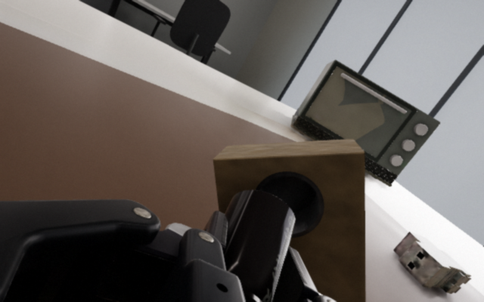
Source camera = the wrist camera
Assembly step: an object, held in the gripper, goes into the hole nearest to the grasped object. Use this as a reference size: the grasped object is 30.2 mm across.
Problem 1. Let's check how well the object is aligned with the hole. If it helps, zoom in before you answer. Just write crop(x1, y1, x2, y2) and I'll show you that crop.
crop(200, 120, 370, 290)
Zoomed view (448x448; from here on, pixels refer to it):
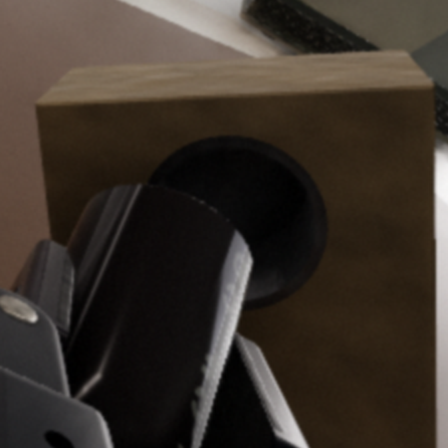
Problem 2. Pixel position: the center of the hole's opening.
(230, 225)
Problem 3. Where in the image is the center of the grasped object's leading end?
(166, 242)
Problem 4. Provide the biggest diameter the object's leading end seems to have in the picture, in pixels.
177 px
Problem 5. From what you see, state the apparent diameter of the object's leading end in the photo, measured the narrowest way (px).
104 px
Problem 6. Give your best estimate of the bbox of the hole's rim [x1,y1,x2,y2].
[149, 146, 315, 300]
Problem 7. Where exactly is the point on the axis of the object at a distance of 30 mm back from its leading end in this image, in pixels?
(106, 401)
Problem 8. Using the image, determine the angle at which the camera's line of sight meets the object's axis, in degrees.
54°
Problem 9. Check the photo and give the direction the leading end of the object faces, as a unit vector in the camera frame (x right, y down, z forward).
[0.34, -0.63, 0.70]
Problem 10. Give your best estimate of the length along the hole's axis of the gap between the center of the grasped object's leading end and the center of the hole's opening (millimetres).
15.0 mm
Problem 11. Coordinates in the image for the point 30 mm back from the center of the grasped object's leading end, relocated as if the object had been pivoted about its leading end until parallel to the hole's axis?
(140, 335)
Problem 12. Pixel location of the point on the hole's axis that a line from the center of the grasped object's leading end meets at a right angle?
(227, 261)
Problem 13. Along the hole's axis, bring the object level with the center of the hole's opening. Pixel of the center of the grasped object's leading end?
(175, 208)
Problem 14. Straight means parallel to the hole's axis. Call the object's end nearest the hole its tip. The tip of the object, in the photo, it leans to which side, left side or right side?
right
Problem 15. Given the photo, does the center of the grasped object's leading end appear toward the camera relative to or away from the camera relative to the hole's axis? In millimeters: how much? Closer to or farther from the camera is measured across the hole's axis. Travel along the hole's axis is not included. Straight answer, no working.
Toward, 1.1 mm
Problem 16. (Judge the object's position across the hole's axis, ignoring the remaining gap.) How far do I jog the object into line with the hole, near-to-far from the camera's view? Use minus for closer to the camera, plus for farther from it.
+1.1 mm
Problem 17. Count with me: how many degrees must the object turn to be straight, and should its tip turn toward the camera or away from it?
28 degrees, away from the camera.
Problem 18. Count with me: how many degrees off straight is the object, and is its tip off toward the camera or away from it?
28 degrees, toward the camera.
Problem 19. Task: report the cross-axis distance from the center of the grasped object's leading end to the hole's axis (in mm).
10.8 mm
